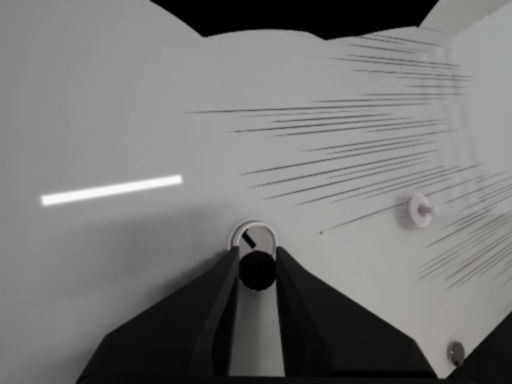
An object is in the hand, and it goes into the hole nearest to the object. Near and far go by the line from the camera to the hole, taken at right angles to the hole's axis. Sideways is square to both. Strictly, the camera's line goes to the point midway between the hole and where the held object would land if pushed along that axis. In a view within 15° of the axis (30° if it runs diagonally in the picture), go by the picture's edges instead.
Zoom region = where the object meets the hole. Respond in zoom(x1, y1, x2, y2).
zoom(160, 190, 330, 360)
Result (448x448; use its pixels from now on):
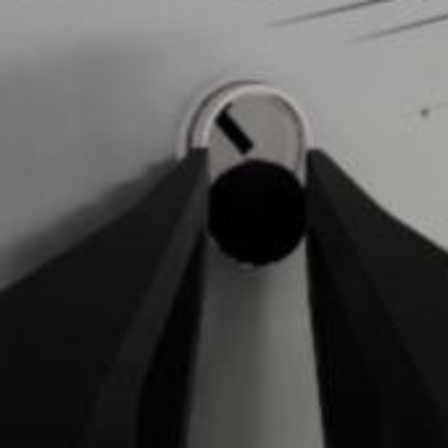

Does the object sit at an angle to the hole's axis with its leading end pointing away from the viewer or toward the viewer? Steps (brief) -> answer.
Leading end at (257, 209)
10 mm back along its center line: (257, 219)
If it were straight, that would be at (280, 219)
The difference has a component of 20.3 px toward the viewer
At about 4.87 px/mm, that's 20.3 / 4.87 = 4.2 mm
Its rear end leans asin(4.2 / 10) = 25° that way, so its leading end points away from the viewer
=> Away

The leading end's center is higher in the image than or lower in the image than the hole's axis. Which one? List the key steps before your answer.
Leading end at (257, 209), hole at (258, 147)
Gap along the axis ≈ 4.6 mm
Pushed straight in, it lands at (247, 205)
Its miss has a component of 59.1 px toward the bottom of the picture
Scale that way ≈ 5.05 px/mm
Offset = 59.1 / 5.05 = 11.7 mm
=> Lower
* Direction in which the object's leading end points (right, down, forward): [0.00, 0.15, 0.99]
